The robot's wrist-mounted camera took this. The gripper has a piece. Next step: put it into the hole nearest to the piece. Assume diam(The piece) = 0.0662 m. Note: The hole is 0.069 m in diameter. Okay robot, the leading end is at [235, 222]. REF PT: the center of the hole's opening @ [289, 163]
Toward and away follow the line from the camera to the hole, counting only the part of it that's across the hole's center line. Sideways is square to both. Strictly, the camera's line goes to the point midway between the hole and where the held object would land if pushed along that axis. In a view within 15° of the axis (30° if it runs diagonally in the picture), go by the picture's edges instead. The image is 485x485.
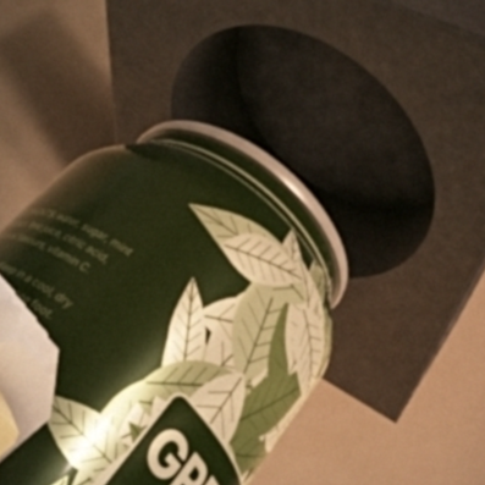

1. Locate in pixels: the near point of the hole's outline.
[372, 74]
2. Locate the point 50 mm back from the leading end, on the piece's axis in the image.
[84, 398]
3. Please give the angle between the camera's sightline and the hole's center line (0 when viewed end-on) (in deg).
48°
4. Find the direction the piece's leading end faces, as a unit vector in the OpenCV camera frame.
[0.60, -0.67, 0.44]
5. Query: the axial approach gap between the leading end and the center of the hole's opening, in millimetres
22.8 mm
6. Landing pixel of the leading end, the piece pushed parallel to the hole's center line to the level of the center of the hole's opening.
[290, 163]
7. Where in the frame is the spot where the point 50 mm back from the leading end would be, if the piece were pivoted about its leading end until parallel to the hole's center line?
[82, 387]
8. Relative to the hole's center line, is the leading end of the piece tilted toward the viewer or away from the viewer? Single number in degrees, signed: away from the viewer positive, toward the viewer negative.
-5
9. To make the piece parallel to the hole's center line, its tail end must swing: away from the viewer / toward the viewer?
toward
